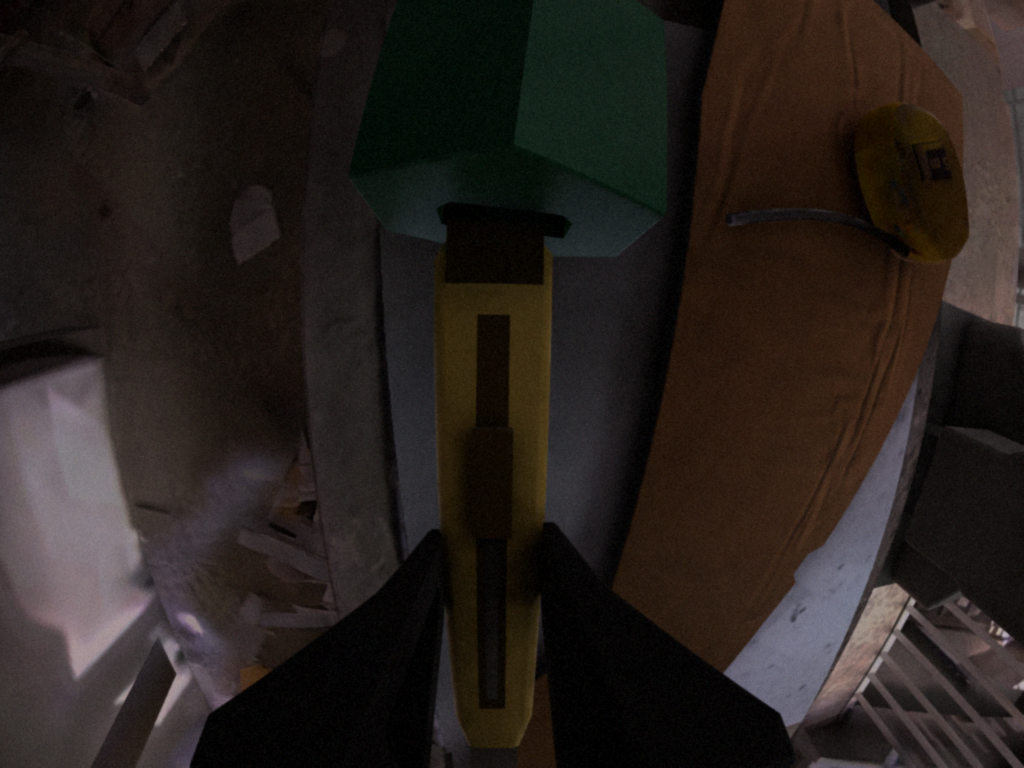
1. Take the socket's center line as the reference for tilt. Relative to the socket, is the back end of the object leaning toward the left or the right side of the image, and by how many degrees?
Toward the right side, 6 degrees
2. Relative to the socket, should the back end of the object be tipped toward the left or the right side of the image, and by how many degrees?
Toward the left side, 6 degrees
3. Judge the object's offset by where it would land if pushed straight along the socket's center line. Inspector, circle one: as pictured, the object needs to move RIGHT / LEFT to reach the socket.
Right
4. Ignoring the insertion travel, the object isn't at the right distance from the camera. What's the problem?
It's too close to the camera.
